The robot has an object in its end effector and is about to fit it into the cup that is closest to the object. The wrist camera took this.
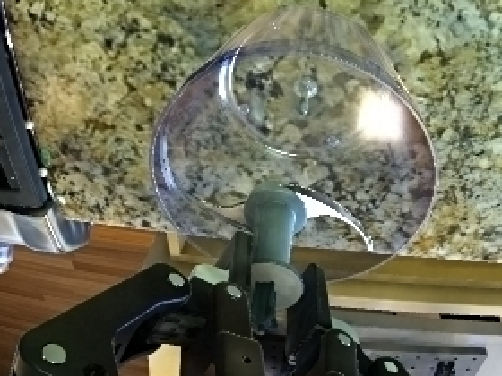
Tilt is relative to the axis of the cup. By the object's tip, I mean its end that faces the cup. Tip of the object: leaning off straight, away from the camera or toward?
Away
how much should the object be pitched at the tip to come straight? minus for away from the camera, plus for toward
+6°
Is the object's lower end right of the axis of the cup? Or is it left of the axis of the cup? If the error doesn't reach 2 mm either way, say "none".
left
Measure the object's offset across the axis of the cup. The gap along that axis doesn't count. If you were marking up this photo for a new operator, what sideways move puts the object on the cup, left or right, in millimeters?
Right, 5.3 mm
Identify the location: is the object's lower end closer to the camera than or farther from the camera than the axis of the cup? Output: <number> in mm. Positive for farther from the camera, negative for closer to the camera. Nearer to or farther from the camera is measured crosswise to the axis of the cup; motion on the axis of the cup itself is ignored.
9.3
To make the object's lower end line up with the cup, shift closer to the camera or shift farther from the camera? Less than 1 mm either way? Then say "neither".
closer
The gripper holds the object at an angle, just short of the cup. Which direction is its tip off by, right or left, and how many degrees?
Left, 3 degrees
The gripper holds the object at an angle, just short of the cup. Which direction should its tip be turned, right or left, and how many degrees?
Right, 3 degrees
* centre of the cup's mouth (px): [290, 186]
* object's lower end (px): [276, 202]
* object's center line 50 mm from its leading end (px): [269, 276]
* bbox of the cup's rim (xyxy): [154, 54, 433, 279]
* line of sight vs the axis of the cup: 39°
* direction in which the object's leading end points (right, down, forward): [0.04, -0.54, 0.84]
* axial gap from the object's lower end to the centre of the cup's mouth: 1.8 mm
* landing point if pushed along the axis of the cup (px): [276, 200]
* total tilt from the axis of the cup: 7°
